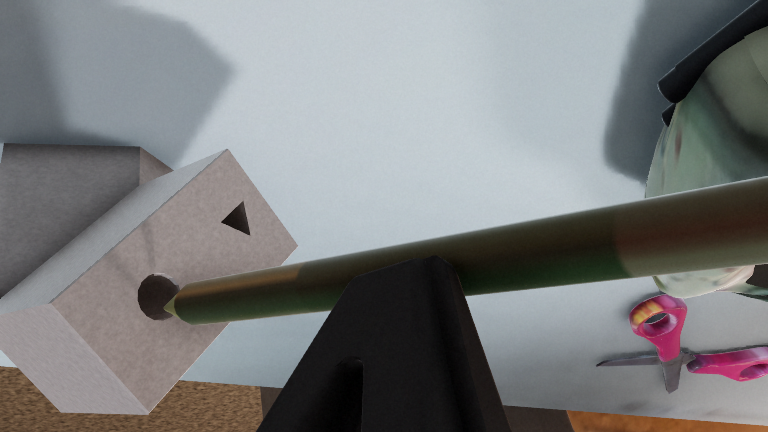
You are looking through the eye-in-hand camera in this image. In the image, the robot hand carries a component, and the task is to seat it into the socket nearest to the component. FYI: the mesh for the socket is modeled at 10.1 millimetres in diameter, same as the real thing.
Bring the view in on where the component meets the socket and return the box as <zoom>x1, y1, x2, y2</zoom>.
<zoom>110, 230, 250, 370</zoom>
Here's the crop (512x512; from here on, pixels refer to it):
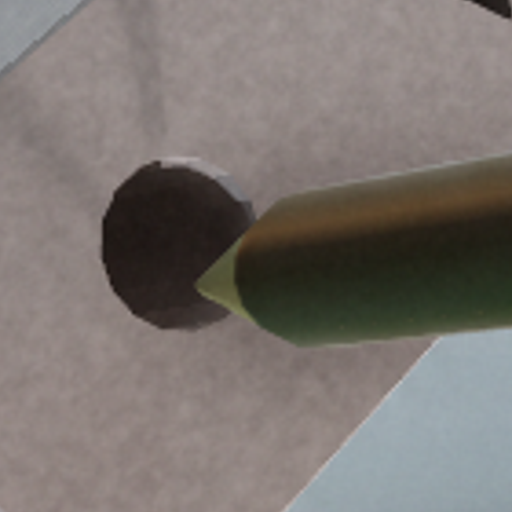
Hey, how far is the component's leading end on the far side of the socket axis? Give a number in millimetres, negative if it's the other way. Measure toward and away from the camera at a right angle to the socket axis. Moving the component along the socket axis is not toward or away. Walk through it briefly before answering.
Leading end at (202, 285), socket at (182, 243)
Gap along the axis ≈ 2.5 mm
Pushed straight in, it lands at (180, 289)
Its miss has a component of 9.9 px nearer to the camera
Scale that way ≈ 15.81 px/mm
Offset = 9.9 / 15.81 = 0.6 mm
=> -0.6
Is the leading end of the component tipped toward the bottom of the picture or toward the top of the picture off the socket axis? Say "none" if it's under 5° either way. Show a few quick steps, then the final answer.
Leading end at (202, 285)
20 mm back along its center line: (398, 256)
If it were straight, that would be at (394, 252)
The difference has a component of 5.1 px toward the bottom of the picture
At about 19.14 px/mm, that's 5.1 / 19.14 = 0.3 mm
Its rear end leans asin(0.3 / 20) = 1° that way, so its leading end points toward the top of the picture
=> none
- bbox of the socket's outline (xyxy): [101, 157, 260, 330]
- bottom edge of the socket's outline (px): (197, 330)
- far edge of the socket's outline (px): (260, 229)
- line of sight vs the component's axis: 30°
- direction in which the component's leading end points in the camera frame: [-0.72, 0.16, 0.68]
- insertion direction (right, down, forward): [-0.71, 0.17, 0.68]
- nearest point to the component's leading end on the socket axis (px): (204, 239)
